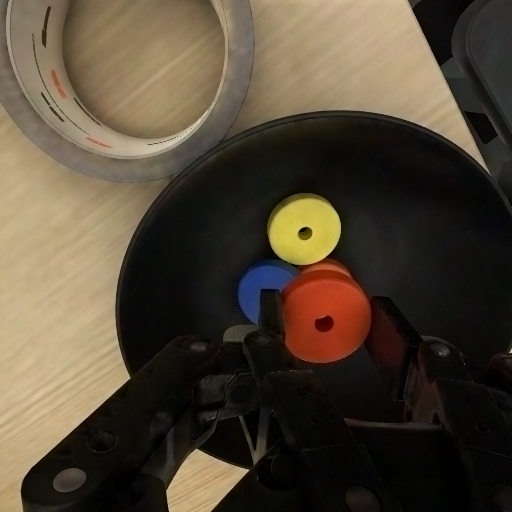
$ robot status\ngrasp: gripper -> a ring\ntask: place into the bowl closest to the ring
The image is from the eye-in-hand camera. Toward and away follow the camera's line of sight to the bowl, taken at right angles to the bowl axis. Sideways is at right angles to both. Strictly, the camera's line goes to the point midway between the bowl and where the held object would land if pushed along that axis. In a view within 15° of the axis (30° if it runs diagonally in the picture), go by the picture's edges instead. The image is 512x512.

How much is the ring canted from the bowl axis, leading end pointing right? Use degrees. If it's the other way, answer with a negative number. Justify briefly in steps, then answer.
Leading end at [319, 310]
10 mm back along its center line: [324, 322]
If it were straight, that would be at [325, 323]
The difference has a component of 0.6 px left
At about 2.64 px/mm, that's 0.6 / 2.64 = 0.2 mm
Its back end leans asin(0.2 / 10) = 1° that way, so its leading end points right
So: 1
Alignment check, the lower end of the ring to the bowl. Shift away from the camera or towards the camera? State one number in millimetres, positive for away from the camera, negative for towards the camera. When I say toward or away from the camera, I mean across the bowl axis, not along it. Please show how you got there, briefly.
Leading end at [319, 310], bowl at [326, 327]
Gap along the axis ≈ 2.0 mm
Pushed straight in, it lands at [318, 307]
Its miss has a component of 20.7 px towards the camera
Scale that way ≈ 2.07 px/mm
Offset = 20.7 / 2.07 = 10.0 mm
So: 10.0
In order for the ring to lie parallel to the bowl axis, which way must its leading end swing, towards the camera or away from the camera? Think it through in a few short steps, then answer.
If it were straight, the ring would be seen about 32° from end-on
It's seen about 30° from end-on
Its back end leans 32 - 30 = 2° towards the camera, so its leading end points away from the camera
So: towards
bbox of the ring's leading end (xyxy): [274, 268, 365, 349]
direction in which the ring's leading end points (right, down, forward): [-0.03, -0.36, 0.93]
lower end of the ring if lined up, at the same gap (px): [327, 329]
